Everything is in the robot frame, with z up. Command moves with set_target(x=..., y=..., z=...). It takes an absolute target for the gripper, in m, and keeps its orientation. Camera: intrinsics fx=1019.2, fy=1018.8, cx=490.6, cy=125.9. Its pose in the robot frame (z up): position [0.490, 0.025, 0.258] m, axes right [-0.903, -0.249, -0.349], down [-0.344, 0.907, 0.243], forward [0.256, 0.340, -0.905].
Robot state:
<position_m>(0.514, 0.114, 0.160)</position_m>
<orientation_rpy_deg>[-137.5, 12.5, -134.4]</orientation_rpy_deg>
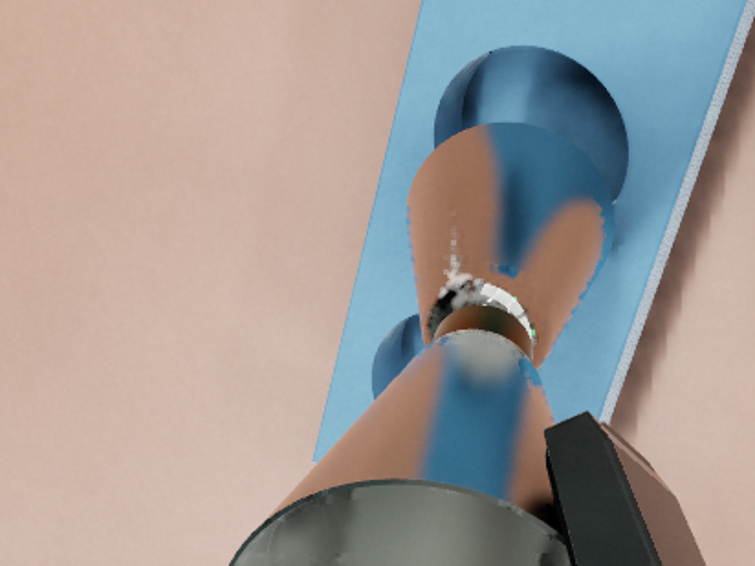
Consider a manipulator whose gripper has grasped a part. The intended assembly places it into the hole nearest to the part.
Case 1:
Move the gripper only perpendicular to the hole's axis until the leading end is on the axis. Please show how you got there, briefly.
Now at (0.514, 0.114, 0.160)
Move by (0.005, -0.010, 0.000)
x: 0.514 + 0.005 = 0.519
y: 0.114 - 0.010 = 0.104
z: 0.160 + 0.000 = 0.160
=> set_target(x=0.519, y=0.104, z=0.160)
